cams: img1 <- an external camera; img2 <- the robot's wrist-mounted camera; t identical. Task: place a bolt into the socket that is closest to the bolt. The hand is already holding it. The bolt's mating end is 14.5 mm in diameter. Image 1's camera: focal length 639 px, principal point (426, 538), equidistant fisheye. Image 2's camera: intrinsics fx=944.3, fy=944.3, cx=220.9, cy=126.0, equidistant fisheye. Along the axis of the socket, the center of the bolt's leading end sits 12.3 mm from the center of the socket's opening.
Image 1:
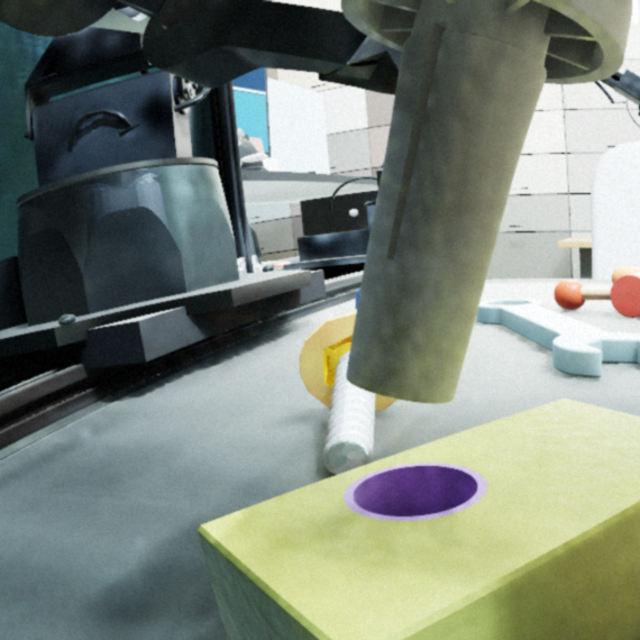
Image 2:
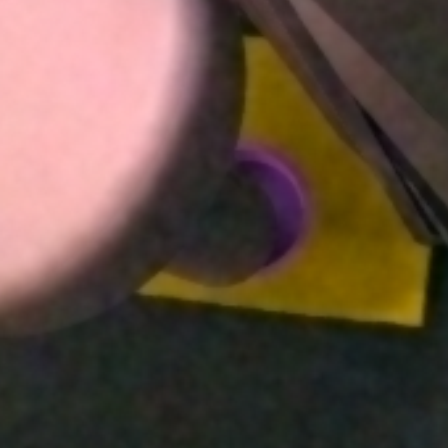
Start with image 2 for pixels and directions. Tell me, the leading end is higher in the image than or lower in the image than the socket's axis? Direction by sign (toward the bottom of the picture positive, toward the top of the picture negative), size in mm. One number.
3.0

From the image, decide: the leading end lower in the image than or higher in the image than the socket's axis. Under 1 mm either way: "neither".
lower
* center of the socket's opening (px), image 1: (415, 488)
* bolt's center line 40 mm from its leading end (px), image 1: (470, 77)
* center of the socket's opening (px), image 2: (242, 209)
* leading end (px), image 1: (399, 388)
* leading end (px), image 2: (221, 230)

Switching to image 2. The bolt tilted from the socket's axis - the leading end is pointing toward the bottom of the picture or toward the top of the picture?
down
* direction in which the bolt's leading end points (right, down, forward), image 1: [-0.21, 0.89, 0.41]
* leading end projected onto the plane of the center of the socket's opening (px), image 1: (408, 479)
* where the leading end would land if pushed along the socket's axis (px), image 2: (228, 233)

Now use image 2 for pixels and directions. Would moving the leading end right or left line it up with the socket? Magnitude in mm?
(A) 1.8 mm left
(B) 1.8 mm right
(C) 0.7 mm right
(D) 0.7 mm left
B

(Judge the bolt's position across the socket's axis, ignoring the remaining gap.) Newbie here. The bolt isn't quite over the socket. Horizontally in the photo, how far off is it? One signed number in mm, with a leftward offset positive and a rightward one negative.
+1.8 mm
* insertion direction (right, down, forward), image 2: [0.08, 0.14, 0.99]

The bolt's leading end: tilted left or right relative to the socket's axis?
right
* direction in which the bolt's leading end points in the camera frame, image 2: [0.31, 0.30, 0.90]
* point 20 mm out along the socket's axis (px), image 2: (232, 199)
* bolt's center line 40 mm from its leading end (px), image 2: (61, 127)
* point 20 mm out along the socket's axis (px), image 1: (400, 331)
